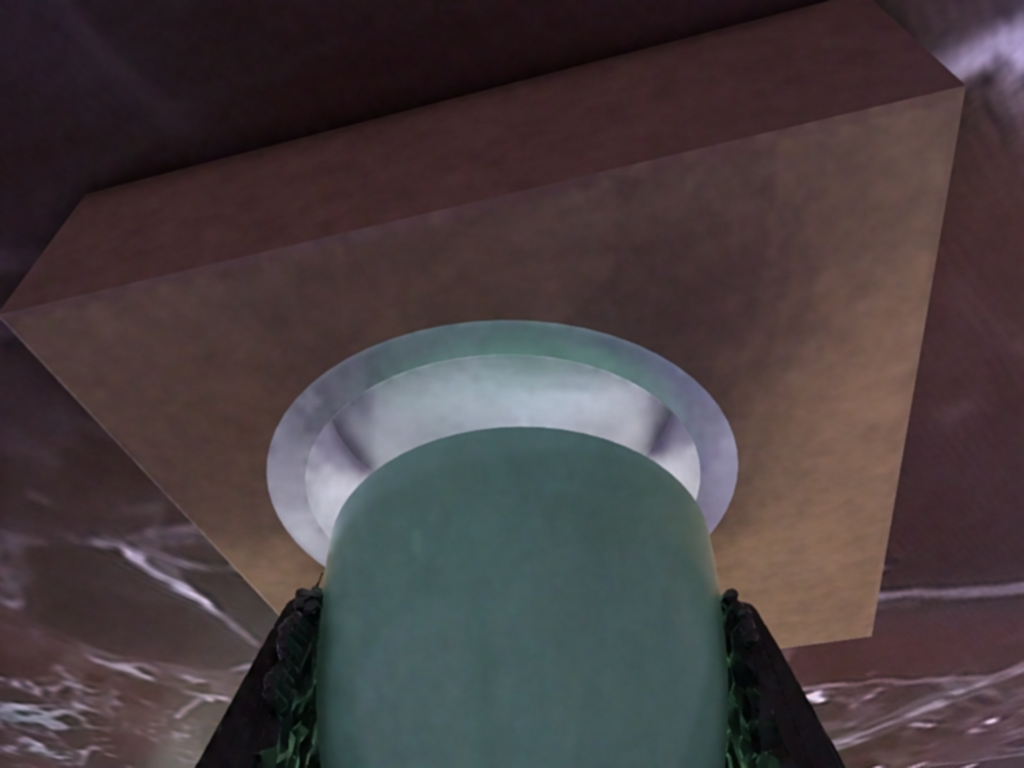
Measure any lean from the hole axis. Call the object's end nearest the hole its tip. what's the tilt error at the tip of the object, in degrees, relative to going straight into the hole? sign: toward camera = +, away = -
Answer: -7°
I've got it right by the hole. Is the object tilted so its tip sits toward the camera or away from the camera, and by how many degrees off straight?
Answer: Tip away from the camera, 7°
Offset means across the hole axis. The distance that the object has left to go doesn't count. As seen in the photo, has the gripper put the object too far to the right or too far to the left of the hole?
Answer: It has put it too far to the right.
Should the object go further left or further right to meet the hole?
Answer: left
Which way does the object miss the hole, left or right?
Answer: right
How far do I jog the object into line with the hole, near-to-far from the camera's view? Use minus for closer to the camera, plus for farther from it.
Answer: -3.8 mm
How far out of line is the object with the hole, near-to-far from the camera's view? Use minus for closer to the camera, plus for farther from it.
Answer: +3.8 mm
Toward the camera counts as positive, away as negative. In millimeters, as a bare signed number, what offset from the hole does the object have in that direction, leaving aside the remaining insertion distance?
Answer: -3.8
